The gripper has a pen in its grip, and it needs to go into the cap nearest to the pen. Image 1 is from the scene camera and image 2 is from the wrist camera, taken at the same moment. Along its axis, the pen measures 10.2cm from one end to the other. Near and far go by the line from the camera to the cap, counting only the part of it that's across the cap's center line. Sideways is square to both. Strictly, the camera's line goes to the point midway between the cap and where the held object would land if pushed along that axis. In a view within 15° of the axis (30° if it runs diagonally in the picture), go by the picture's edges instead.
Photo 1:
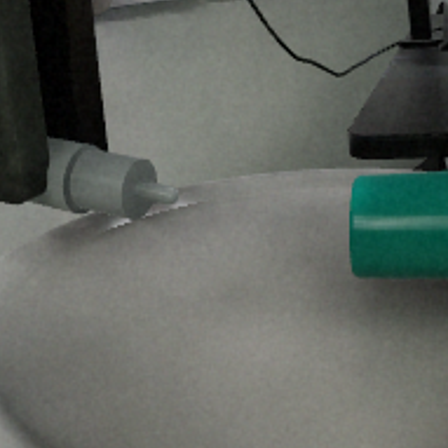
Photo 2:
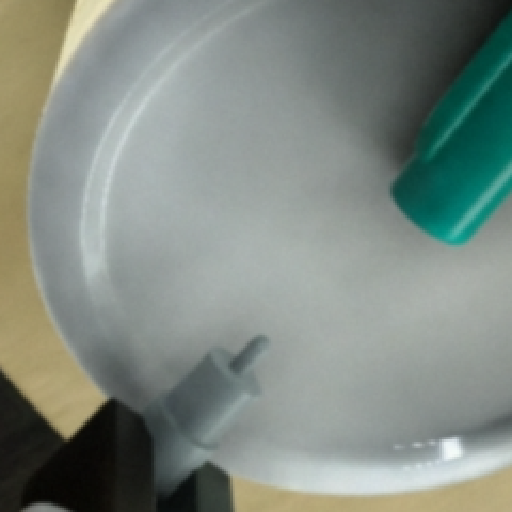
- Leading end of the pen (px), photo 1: (177, 197)
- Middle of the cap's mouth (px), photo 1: (356, 226)
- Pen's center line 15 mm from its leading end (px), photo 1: (95, 180)
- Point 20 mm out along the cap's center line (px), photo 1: (203, 226)
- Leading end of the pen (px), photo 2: (267, 337)
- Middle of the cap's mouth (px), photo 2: (427, 214)
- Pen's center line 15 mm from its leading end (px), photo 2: (197, 412)
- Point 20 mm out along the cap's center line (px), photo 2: (339, 321)
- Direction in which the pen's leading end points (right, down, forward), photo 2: [0.63, -0.73, -0.26]
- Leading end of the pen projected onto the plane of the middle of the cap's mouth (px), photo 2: (382, 193)
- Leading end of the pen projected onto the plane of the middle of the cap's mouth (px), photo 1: (363, 194)
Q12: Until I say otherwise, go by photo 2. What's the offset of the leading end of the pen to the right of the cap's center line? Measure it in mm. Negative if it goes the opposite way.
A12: -6.1
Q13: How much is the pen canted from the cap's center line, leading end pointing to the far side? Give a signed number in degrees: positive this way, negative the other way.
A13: +11
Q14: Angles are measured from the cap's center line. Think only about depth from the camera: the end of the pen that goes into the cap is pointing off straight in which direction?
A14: Away from the camera
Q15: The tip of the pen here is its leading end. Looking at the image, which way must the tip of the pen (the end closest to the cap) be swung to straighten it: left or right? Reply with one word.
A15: left
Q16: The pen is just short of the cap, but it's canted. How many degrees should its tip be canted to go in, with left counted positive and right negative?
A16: +4°
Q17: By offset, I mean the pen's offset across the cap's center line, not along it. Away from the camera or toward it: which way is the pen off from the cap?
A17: toward
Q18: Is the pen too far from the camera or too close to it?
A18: Too close to the camera, by 4.5 mm.
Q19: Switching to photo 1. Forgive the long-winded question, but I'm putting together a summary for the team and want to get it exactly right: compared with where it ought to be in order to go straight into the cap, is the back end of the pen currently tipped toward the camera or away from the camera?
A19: Away
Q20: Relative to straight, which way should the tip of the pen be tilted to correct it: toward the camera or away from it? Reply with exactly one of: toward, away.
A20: away
